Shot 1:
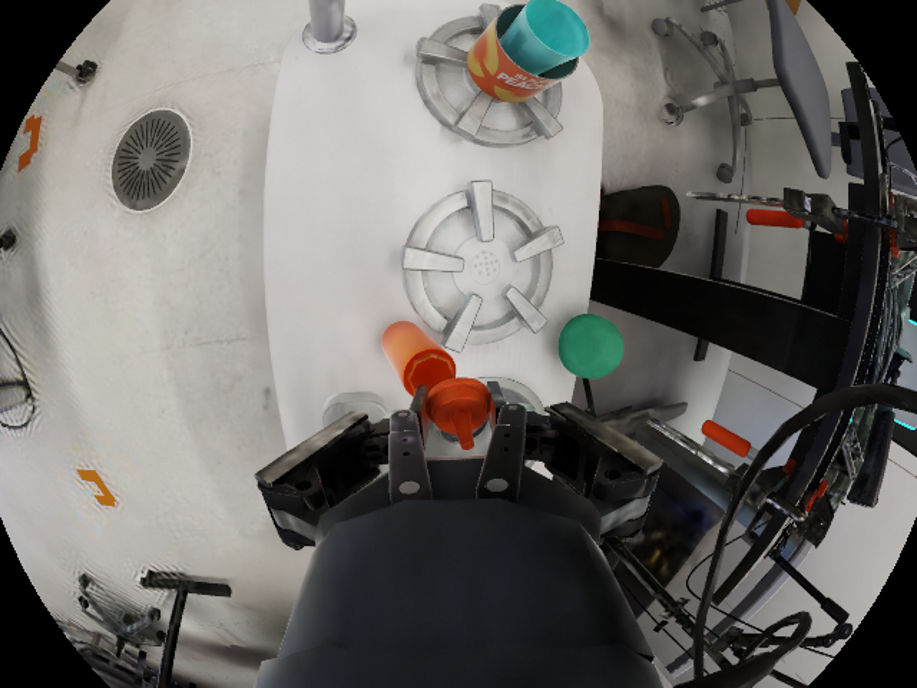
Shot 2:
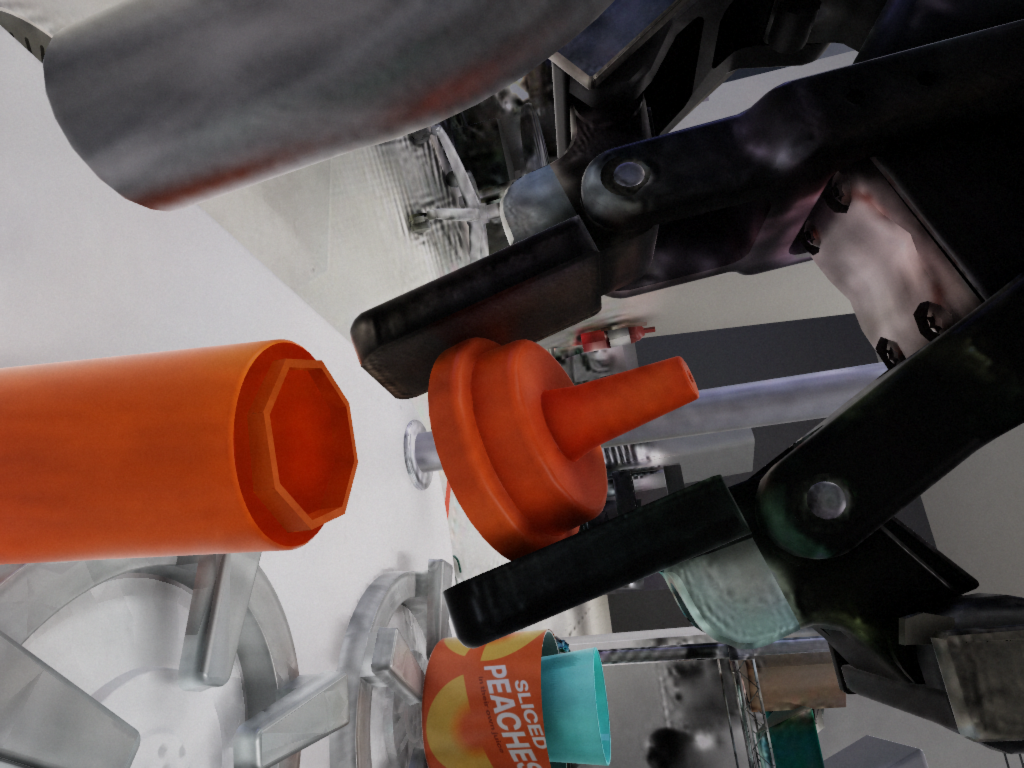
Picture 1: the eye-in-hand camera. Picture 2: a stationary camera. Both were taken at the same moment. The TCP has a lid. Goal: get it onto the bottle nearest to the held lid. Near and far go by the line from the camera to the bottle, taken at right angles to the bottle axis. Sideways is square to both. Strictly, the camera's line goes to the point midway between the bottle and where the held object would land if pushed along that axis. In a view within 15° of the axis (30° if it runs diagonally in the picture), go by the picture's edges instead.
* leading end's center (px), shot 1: [458, 400]
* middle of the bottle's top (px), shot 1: [432, 377]
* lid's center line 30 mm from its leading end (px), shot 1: [463, 446]
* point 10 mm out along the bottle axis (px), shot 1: [436, 384]
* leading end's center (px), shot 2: [497, 453]
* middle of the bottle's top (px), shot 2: [317, 441]
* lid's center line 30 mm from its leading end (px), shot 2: [678, 366]
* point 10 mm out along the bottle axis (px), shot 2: [372, 432]
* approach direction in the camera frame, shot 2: [-0.97, 0.16, 0.19]
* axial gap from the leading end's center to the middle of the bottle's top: 31 mm
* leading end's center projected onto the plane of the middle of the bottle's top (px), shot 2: [313, 479]
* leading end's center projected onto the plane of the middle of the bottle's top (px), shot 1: [442, 377]
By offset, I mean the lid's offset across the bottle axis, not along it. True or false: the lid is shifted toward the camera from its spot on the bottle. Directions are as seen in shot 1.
False
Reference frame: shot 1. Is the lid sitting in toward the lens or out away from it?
out
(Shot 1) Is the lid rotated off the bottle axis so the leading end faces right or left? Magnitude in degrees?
right, 18°
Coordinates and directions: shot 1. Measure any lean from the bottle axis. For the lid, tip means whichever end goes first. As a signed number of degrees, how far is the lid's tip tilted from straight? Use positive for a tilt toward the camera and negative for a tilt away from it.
+10°
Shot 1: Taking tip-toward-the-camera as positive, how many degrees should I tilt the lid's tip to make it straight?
-10 degrees
